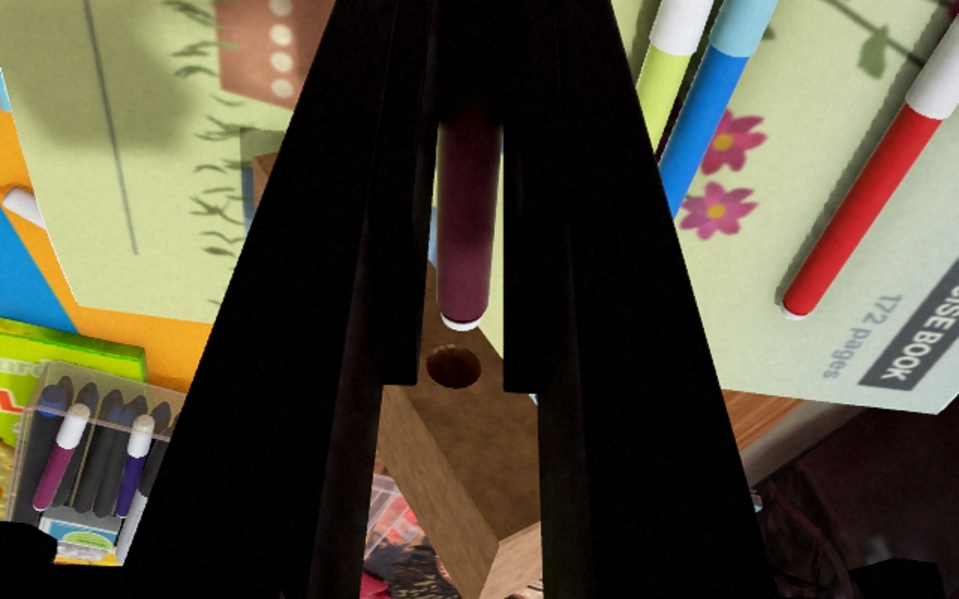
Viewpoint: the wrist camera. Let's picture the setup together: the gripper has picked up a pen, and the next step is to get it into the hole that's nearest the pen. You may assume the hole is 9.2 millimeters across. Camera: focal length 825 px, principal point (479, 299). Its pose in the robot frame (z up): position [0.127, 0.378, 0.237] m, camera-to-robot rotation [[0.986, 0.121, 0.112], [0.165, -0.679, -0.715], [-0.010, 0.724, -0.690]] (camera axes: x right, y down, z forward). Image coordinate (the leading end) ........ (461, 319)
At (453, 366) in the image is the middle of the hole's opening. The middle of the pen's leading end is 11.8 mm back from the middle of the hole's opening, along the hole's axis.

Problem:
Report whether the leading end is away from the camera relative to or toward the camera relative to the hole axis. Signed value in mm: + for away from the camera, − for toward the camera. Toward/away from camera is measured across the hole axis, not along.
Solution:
-0.2

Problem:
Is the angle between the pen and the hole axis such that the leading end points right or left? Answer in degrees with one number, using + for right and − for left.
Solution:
+6.2

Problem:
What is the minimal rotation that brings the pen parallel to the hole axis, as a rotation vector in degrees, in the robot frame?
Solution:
[-5, 0, -7]

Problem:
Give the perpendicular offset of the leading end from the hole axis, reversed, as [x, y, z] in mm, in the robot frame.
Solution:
[0.4, 0.0, -0.1]

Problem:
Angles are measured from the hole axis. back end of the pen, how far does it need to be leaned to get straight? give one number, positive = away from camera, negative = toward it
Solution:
+5.7°
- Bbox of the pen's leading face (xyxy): [441, 303, 482, 336]
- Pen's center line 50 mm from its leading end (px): (473, 40)
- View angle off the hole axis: 39.4 degrees
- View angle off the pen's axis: 37.4 degrees
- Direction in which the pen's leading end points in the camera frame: [-0.04, 0.63, 0.78]
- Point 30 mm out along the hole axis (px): (484, 233)
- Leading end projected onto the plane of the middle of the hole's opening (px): (451, 366)
